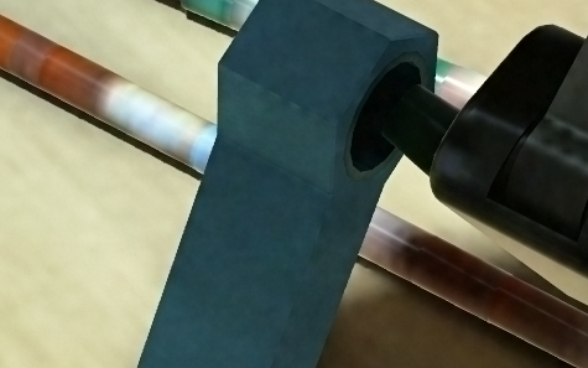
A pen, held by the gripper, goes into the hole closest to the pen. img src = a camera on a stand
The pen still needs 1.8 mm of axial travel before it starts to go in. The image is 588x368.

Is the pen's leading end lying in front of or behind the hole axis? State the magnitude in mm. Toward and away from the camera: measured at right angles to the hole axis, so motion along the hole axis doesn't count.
in front, 1.0 mm
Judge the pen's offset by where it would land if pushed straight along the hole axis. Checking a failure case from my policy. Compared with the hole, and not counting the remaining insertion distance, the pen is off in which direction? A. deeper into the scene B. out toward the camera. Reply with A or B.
B
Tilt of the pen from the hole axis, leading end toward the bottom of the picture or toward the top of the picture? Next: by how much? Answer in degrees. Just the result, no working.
up, 9°
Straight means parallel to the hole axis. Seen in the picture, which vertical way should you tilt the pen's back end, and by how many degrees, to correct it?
Up, 9°
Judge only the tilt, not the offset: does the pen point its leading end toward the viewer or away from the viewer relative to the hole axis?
toward
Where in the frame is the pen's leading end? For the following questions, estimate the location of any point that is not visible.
[399, 109]
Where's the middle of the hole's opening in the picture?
[386, 116]
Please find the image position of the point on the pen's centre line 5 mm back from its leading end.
[427, 129]
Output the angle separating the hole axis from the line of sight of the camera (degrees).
66°
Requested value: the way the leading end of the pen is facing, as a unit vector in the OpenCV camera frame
[-0.77, -0.60, 0.22]
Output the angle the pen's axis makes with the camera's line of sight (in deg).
76°
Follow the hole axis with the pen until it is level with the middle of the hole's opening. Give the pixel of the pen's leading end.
[389, 103]
